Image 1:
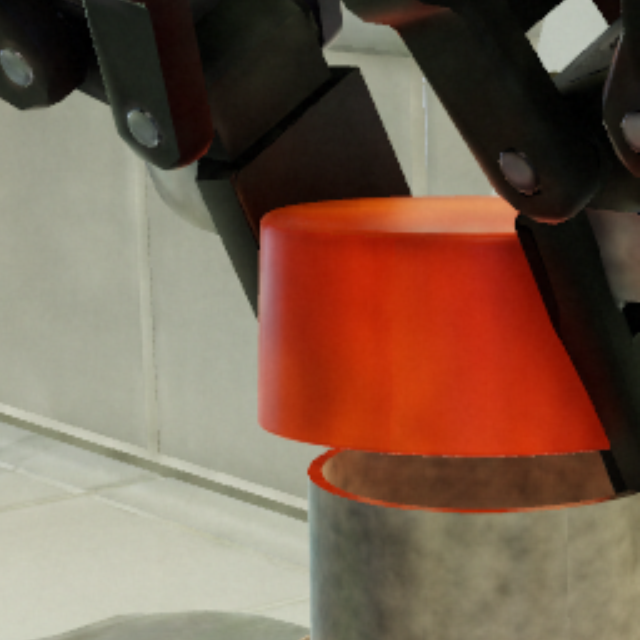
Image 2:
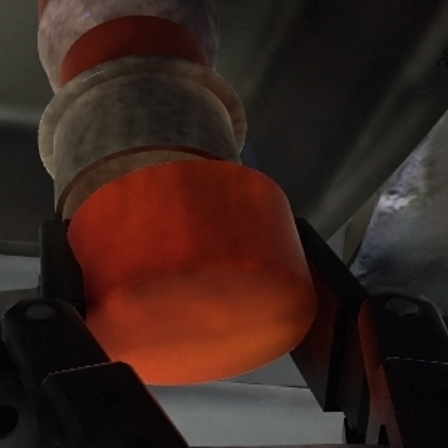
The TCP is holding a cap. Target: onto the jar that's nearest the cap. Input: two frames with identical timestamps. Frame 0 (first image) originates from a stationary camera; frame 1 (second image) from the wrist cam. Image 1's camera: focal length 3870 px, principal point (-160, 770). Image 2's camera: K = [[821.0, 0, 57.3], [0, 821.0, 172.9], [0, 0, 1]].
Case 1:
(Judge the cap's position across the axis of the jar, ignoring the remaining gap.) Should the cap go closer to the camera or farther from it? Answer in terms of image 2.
Closer
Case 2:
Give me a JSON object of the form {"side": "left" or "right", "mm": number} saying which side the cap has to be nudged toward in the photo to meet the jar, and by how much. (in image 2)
{"side": "left", "mm": 4.3}
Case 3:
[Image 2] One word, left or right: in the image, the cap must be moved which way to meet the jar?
left
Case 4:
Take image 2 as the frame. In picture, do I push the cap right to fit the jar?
No
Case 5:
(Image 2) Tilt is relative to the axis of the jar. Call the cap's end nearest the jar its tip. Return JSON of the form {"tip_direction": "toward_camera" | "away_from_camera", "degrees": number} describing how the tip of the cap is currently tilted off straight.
{"tip_direction": "toward_camera", "degrees": 5.7}
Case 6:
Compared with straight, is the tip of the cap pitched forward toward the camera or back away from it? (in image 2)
The tip is pitched forward toward the camera.
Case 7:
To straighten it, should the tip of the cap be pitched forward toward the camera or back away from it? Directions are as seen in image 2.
The tip should be pitched back away from the camera.
